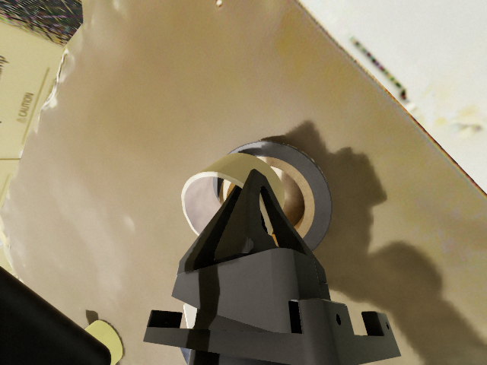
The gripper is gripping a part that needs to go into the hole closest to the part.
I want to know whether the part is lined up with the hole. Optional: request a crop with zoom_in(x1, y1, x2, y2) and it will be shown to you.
zoom_in(170, 100, 350, 280)
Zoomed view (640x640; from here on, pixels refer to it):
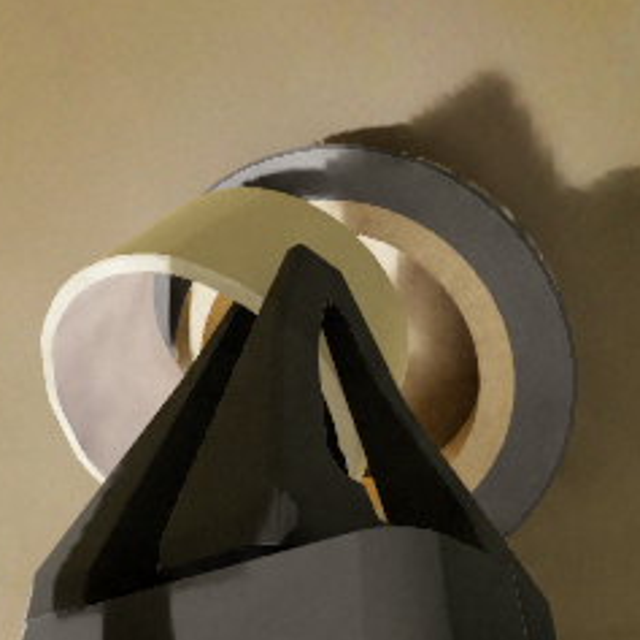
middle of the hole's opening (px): [329, 375]
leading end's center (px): [265, 326]
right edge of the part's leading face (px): [409, 345]
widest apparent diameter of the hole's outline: 290 px
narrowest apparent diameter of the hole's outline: 266 px
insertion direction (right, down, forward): [0.34, -0.16, 0.93]
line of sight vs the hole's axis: 22°
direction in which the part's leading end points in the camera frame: [0.41, -0.43, 0.80]
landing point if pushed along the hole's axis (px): [280, 317]
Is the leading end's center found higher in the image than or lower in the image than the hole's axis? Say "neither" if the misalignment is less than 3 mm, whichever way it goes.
higher
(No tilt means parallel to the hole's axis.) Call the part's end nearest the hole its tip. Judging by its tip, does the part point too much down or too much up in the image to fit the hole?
up
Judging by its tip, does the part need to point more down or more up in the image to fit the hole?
down
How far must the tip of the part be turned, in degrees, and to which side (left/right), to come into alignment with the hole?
5 degrees, left
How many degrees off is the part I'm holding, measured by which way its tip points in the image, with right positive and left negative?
5°
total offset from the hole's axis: 23.4 mm
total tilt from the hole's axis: 18°
